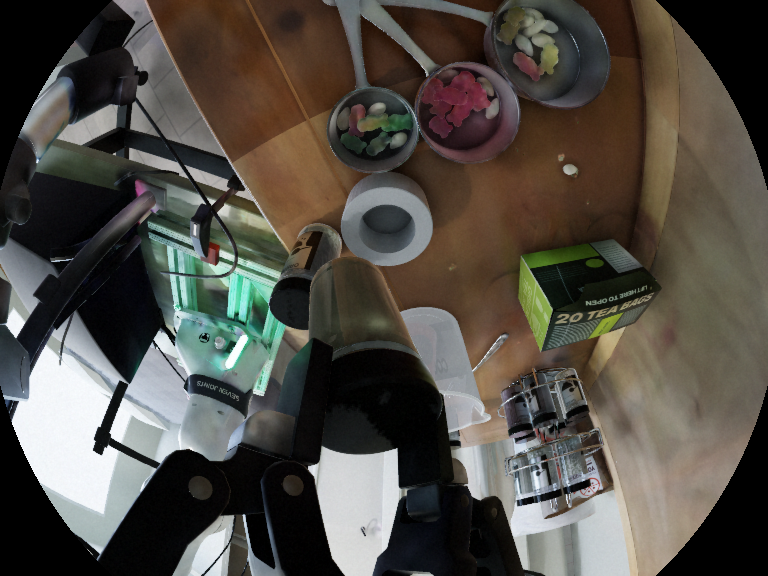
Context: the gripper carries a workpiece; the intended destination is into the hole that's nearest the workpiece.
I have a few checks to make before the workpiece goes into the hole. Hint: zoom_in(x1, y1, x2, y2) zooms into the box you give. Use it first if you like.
zoom_in(210, 140, 590, 520)
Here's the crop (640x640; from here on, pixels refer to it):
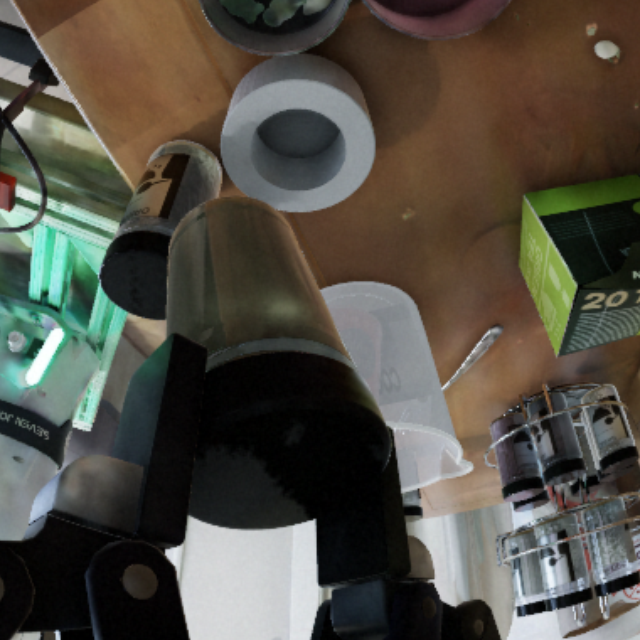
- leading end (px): (232,252)
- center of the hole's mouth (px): (297,152)
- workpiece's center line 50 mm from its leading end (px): (251,347)
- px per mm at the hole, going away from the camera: 1.9
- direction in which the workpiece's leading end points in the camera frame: [-0.21, -0.47, 0.85]
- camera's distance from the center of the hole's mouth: 21.2 cm
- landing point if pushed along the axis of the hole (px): (249,149)
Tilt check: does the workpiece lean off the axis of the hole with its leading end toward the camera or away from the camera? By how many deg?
away, 16 deg
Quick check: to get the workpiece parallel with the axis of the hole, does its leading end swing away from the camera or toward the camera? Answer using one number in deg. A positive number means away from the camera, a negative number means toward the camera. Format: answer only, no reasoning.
-16
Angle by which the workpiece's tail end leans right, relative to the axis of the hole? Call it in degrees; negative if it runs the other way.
11
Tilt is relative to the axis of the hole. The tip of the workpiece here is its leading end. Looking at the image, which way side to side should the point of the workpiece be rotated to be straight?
Right
